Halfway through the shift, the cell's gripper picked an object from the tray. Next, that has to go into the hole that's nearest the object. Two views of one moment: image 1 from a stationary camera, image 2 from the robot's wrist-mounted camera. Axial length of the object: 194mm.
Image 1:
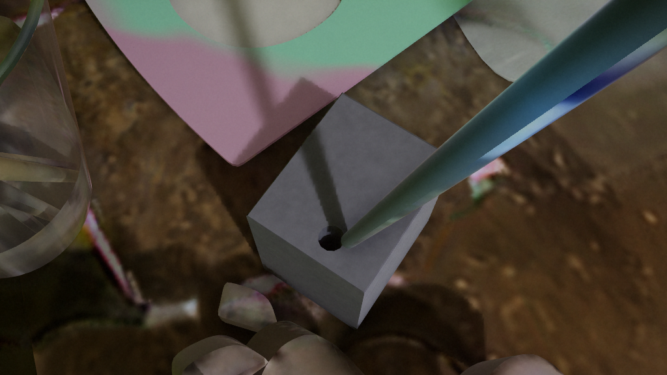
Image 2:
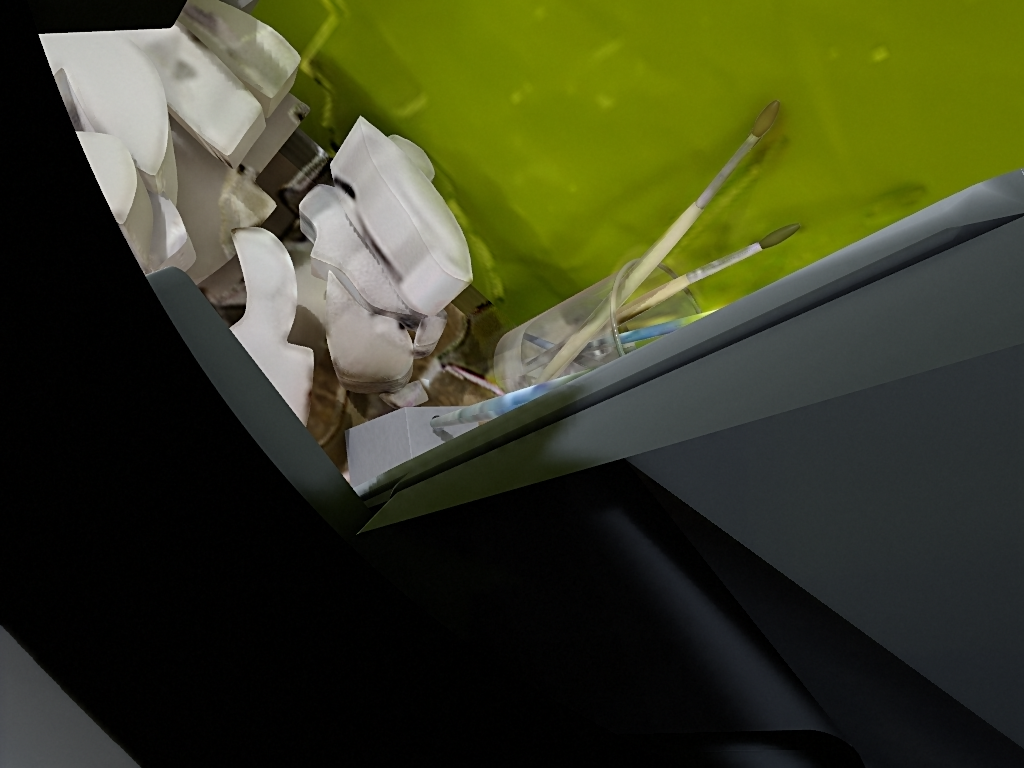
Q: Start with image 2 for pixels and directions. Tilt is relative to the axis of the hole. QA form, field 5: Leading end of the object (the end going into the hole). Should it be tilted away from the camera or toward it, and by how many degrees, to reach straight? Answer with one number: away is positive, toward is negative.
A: -17°

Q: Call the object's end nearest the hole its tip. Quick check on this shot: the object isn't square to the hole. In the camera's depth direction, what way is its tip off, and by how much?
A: Away from the camera, 17°

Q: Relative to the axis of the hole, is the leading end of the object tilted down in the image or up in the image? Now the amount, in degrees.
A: Up, 2°

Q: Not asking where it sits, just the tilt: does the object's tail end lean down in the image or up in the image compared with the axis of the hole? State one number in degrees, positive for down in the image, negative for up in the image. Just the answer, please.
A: 2

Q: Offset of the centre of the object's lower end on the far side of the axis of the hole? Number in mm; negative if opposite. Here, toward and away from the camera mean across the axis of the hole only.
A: -4.2

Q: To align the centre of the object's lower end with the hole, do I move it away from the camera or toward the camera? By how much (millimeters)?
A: Away, 4.2 mm
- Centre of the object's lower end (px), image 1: [348, 241]
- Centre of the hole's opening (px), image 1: [331, 238]
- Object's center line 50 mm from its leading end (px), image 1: [449, 167]
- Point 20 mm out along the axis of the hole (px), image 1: [331, 207]
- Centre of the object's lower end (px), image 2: [434, 423]
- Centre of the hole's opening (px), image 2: [438, 423]
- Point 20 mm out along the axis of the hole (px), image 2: [471, 412]
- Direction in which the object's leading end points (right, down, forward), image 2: [-0.44, 0.13, 0.89]
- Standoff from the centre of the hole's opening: 3.4 mm
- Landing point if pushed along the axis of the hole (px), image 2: [429, 425]
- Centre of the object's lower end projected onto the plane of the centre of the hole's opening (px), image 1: [347, 245]

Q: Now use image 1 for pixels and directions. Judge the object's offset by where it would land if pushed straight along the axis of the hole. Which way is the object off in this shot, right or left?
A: It's off to the right.
